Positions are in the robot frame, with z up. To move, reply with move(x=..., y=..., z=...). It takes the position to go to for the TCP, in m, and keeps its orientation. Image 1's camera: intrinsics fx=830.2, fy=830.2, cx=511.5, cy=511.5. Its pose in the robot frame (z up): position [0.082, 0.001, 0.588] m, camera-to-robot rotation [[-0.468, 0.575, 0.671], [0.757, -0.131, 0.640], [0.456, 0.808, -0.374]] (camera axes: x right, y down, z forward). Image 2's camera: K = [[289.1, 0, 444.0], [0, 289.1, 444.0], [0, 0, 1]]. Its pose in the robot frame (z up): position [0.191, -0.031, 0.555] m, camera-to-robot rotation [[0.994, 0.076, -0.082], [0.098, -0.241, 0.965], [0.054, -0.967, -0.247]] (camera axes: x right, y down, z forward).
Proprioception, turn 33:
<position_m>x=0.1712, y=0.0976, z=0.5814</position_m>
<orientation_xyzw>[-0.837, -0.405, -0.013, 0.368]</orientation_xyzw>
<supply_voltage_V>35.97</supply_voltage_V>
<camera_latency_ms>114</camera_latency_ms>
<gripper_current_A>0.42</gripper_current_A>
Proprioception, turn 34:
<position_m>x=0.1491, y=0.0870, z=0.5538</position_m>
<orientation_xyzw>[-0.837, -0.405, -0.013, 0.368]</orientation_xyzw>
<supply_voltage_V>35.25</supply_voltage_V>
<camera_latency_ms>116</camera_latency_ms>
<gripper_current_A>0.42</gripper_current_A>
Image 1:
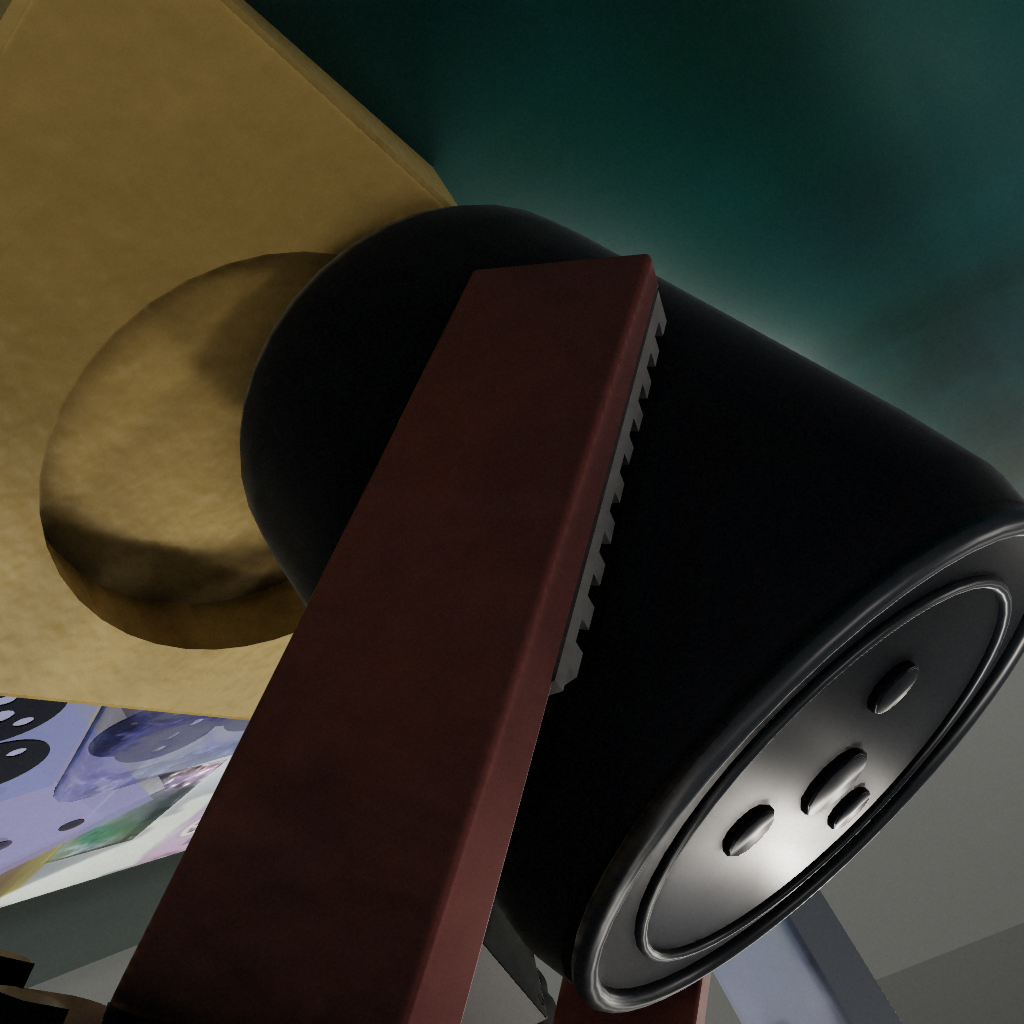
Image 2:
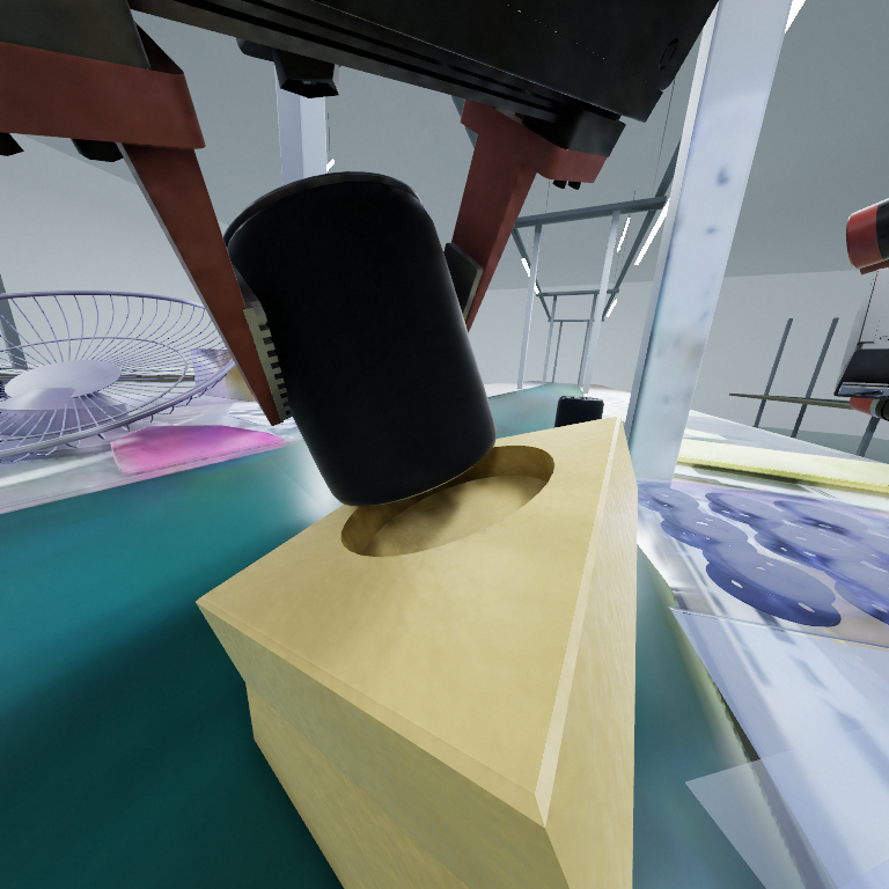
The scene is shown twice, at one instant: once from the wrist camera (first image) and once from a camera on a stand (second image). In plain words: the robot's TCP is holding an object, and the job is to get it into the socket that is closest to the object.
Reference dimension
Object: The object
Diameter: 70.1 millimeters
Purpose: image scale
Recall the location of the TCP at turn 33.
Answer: x=0.1712, y=0.0976, z=0.5814
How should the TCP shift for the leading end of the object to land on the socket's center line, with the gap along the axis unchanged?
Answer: move(x=0.1606, y=0.0641, z=0.5587)
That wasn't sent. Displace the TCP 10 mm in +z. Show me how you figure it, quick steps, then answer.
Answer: Now at x=0.1491, y=0.0870, z=0.5538
Move by x=0.0000, y=0.0000, z=0.0100
x: 0.1491 + 0.0000 = 0.1491
y: 0.0870 + 0.0000 = 0.0870
z: 0.5538 + 0.0100 = 0.5638
Final answer: move(x=0.1491, y=0.0870, z=0.5638)
